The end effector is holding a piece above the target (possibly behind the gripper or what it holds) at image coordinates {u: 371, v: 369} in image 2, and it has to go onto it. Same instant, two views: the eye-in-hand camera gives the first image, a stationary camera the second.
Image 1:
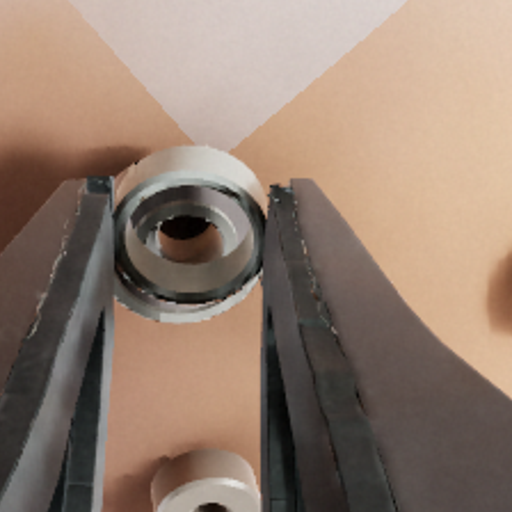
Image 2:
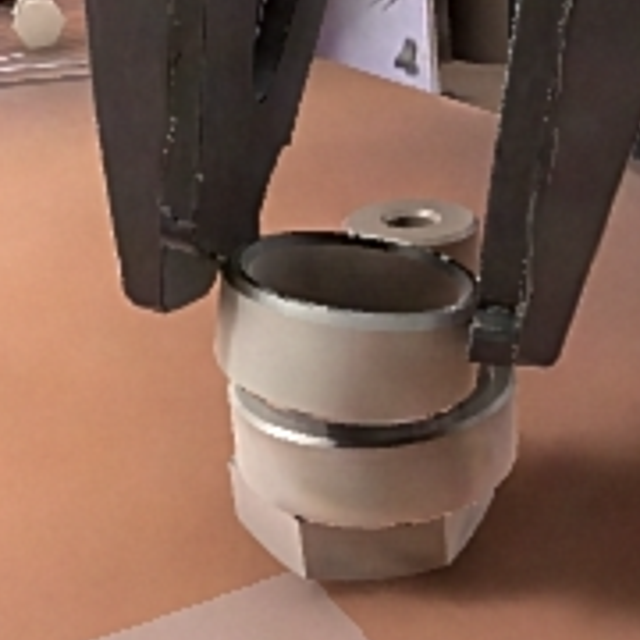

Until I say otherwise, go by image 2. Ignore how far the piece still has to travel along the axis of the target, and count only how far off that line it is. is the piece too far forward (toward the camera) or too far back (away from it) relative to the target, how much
too far forward, 7.4 mm
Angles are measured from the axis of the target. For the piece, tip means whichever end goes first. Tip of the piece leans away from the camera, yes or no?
No
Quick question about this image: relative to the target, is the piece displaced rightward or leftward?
It's displaced leftward.
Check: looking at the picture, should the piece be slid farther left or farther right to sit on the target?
Farther right
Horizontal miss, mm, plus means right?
-1.8 mm
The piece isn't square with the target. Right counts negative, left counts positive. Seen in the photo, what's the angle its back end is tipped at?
-10°
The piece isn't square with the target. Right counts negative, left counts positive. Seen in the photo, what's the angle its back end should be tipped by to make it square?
10°
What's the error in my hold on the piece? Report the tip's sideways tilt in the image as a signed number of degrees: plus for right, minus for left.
-10°
